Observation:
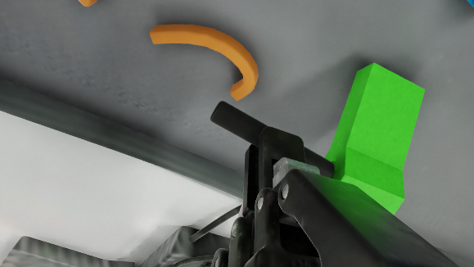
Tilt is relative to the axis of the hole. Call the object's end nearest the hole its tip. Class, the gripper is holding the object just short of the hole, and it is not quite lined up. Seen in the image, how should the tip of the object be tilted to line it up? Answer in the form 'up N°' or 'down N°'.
up 7°
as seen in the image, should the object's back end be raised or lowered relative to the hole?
it should be lowered.
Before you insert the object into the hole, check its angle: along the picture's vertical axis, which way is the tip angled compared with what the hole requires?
Down
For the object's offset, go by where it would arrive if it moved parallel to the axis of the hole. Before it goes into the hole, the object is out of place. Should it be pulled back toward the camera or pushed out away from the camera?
Pushed out
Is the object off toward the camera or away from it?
toward
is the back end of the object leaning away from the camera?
yes
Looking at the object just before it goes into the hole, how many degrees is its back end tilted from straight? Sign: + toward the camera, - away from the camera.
-2°
